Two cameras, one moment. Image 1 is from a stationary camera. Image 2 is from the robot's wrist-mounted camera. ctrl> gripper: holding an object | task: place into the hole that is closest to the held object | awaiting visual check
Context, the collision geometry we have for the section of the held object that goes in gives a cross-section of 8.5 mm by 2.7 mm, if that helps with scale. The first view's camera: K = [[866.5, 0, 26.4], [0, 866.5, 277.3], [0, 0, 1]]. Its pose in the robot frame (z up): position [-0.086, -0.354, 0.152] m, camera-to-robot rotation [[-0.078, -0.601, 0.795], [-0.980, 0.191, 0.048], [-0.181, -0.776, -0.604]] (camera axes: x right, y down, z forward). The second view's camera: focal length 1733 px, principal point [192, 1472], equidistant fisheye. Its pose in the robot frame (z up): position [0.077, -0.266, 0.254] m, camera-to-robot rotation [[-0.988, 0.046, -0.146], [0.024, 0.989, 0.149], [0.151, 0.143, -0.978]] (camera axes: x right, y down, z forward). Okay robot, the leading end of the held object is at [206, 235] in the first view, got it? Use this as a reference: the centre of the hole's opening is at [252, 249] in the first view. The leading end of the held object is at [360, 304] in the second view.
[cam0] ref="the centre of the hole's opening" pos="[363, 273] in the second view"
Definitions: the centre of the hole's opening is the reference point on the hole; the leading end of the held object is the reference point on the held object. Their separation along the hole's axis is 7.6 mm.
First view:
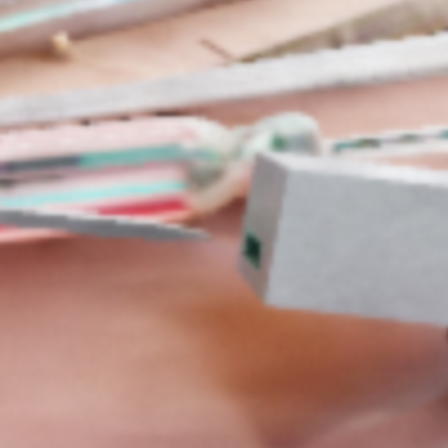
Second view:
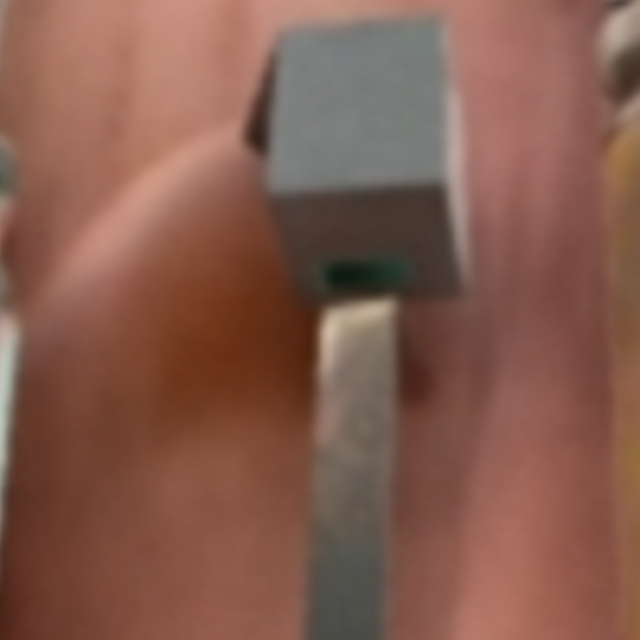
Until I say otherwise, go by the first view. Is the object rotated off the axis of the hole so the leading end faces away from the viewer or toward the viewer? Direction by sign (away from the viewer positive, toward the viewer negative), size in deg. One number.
0
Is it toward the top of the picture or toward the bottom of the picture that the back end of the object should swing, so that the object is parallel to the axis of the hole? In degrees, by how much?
Up, 1°
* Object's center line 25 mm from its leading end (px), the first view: [50, 220]
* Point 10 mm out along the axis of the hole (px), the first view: [190, 242]
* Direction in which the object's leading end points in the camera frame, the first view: [1.00, 0.10, 0.00]
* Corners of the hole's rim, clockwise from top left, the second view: [320, 265], [401, 259], [405, 282], [325, 288]
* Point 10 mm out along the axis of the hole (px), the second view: [361, 326]
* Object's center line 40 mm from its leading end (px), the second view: [349, 551]
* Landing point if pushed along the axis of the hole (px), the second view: [361, 265]
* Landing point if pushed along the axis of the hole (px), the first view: [254, 240]
